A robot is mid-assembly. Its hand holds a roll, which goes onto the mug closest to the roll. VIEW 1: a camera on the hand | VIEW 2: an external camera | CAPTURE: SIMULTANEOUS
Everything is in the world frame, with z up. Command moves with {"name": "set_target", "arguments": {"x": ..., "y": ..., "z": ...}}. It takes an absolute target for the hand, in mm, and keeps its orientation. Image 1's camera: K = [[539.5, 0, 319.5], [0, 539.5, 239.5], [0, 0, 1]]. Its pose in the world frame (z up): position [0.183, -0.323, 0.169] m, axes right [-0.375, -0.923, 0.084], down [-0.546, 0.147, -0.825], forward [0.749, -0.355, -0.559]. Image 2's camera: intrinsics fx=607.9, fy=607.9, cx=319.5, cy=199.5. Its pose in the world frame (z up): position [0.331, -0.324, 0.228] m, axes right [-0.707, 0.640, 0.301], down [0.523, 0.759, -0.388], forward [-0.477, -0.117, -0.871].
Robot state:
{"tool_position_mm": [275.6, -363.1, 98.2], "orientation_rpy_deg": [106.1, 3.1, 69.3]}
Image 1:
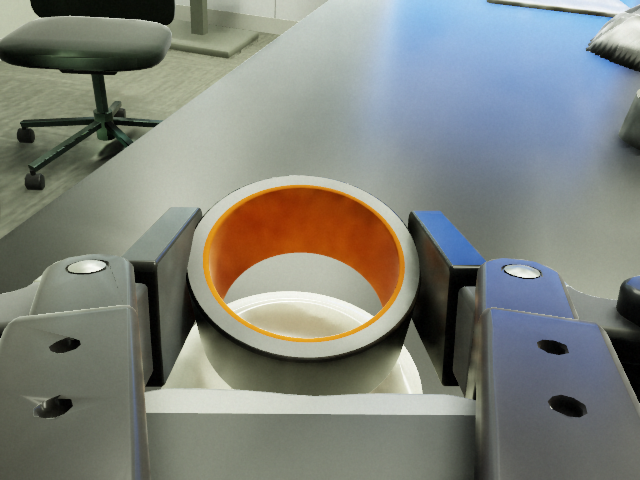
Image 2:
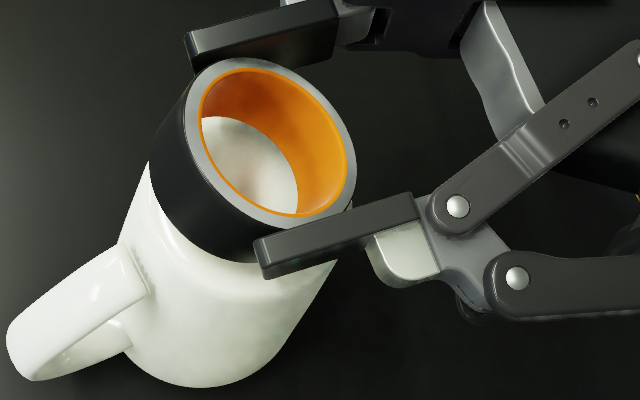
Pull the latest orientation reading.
[106.1, 3.1, 69.3]

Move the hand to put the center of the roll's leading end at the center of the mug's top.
{"name": "set_target", "arguments": {"x": 269.3, "y": -359.6, "z": 89.0}}

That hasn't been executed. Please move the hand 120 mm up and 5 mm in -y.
{"name": "set_target", "arguments": {"x": 275.6, "y": -368.1, "z": 218.2}}
